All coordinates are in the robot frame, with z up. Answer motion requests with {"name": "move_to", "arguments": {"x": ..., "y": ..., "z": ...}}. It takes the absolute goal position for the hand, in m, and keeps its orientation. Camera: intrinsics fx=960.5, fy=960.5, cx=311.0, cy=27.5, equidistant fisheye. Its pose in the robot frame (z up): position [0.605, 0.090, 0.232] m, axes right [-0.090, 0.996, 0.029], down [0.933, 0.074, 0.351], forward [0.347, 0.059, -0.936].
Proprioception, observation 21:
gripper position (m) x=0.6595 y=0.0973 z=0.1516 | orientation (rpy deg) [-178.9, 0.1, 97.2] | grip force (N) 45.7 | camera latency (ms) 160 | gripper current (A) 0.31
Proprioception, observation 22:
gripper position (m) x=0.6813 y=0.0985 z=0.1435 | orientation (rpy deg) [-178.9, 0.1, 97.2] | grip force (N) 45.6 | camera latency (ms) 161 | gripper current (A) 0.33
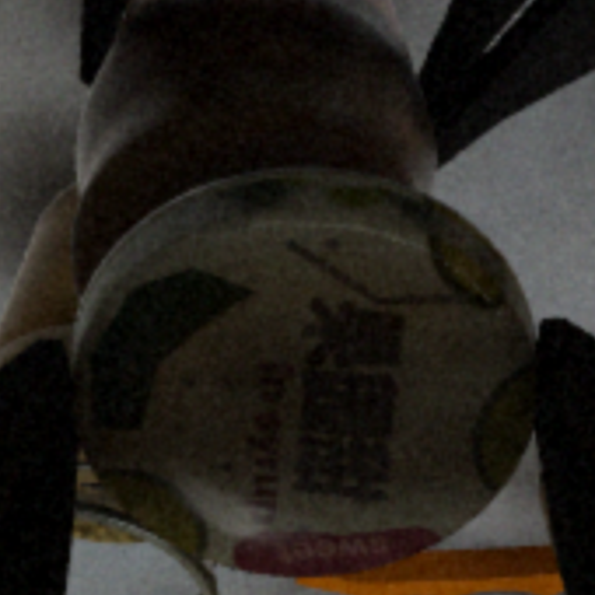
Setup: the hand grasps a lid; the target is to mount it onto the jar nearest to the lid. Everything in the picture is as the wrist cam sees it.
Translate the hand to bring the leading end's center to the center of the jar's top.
{"name": "move_to", "arguments": {"x": 0.6815, "y": 0.0912, "z": 0.1249}}
